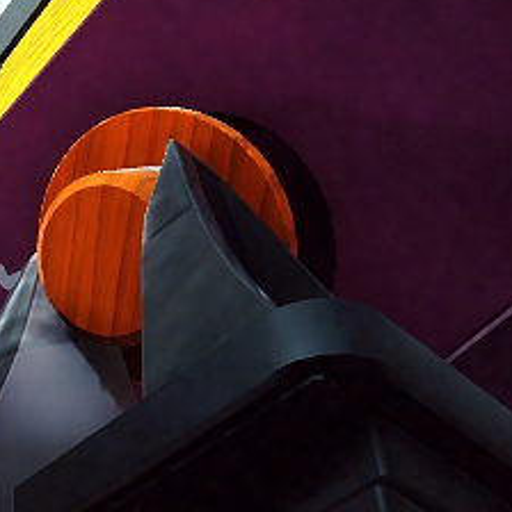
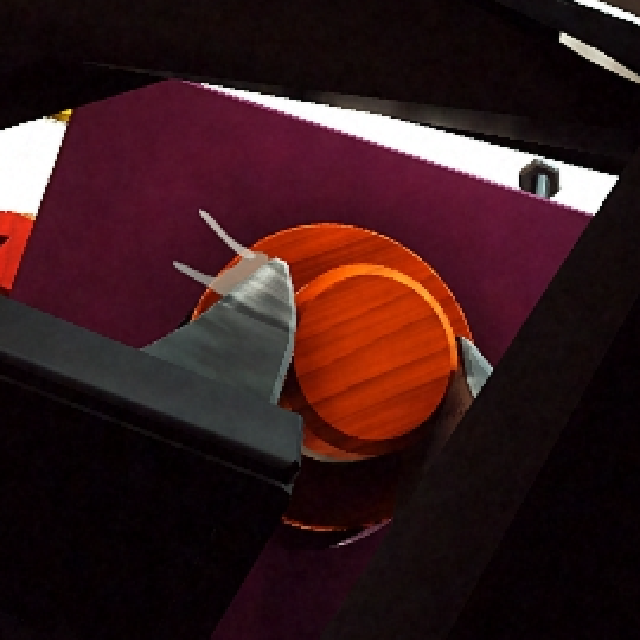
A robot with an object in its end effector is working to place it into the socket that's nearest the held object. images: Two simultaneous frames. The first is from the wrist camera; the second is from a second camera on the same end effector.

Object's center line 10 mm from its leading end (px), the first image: (129, 255)
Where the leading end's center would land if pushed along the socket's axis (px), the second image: (311, 389)
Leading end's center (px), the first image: (167, 246)
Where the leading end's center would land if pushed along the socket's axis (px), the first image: (205, 236)
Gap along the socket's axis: 10.1 mm
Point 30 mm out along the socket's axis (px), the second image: (368, 356)
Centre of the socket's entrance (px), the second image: (305, 399)
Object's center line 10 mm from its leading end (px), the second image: (356, 363)
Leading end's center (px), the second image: (330, 375)
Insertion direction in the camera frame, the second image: [-0.29, 0.28, 0.92]
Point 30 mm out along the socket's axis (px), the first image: (84, 281)

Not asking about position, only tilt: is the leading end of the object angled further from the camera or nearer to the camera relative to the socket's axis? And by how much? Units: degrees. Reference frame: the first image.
4° further
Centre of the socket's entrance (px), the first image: (209, 246)

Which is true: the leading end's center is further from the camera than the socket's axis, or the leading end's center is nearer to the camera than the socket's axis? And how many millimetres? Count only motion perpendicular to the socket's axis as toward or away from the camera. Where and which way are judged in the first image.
0.3 mm further
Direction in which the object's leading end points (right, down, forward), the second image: [-0.34, 0.25, 0.91]
